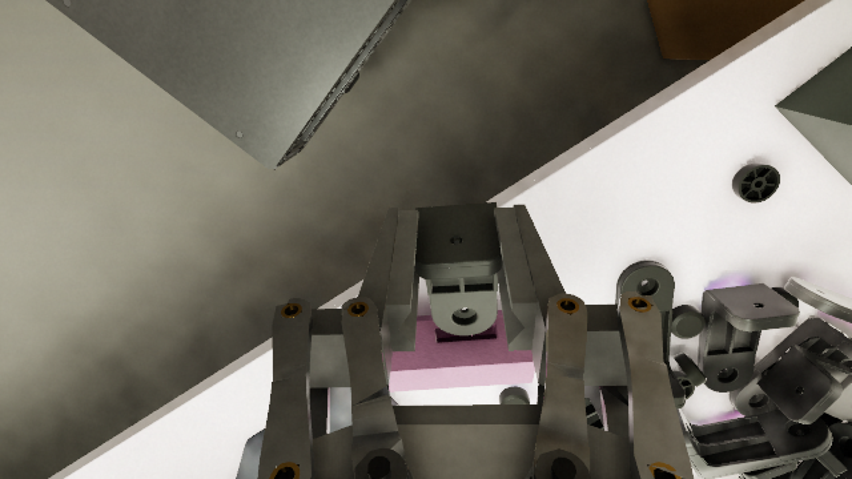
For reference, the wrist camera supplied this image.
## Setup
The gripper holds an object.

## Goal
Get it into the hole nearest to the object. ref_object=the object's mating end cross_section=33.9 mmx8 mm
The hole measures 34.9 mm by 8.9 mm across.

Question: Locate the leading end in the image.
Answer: [466, 330]
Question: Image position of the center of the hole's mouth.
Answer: [465, 333]
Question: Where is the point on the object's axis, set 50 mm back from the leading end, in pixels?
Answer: [460, 264]
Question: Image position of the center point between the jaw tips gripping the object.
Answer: [456, 231]
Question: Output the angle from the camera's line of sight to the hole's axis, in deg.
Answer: 24.8°
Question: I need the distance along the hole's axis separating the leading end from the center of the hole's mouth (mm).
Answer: 3.5 mm
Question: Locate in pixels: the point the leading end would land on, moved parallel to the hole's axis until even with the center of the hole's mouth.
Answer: [466, 333]
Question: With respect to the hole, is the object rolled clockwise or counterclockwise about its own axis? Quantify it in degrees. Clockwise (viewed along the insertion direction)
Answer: Clockwise, 1.9°
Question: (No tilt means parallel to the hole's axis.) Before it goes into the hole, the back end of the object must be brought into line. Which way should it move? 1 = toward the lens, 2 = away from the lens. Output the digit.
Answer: 1
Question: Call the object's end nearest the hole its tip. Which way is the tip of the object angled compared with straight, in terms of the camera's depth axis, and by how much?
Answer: Toward the camera, 13.9°
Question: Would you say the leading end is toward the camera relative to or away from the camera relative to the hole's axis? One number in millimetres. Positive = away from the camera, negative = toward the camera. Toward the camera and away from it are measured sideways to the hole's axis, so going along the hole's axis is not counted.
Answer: -0.2
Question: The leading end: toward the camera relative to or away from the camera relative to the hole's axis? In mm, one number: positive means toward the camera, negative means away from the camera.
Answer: 0.2
